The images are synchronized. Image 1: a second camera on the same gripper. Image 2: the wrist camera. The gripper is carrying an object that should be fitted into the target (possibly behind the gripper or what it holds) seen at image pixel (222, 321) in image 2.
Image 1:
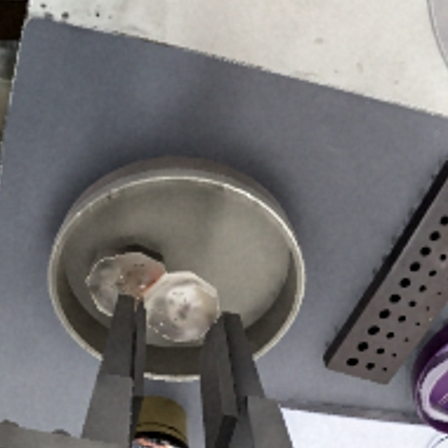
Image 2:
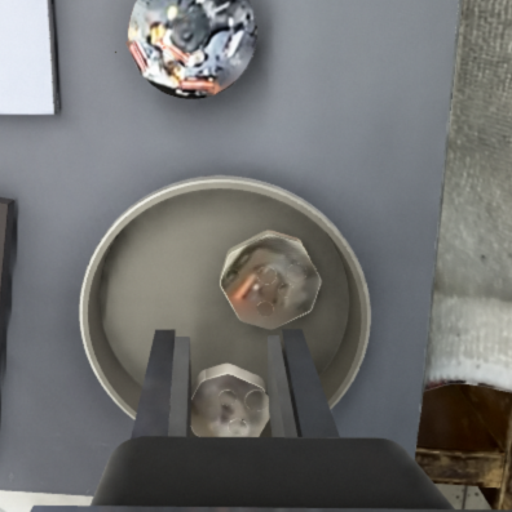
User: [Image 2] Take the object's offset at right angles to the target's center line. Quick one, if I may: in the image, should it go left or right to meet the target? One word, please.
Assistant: left

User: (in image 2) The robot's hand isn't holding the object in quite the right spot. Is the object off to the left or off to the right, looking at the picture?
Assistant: It's off to the right.

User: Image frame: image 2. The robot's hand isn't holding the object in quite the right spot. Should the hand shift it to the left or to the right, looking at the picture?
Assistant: It should shift it to the left.

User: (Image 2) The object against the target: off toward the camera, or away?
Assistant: away

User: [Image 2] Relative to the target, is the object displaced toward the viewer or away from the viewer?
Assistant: Away from the viewer

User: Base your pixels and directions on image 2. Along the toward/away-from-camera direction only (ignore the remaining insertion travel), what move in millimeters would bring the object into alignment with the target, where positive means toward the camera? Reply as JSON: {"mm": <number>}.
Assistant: {"mm": 10}

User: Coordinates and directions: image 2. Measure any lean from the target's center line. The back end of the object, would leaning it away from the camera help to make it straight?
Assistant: No
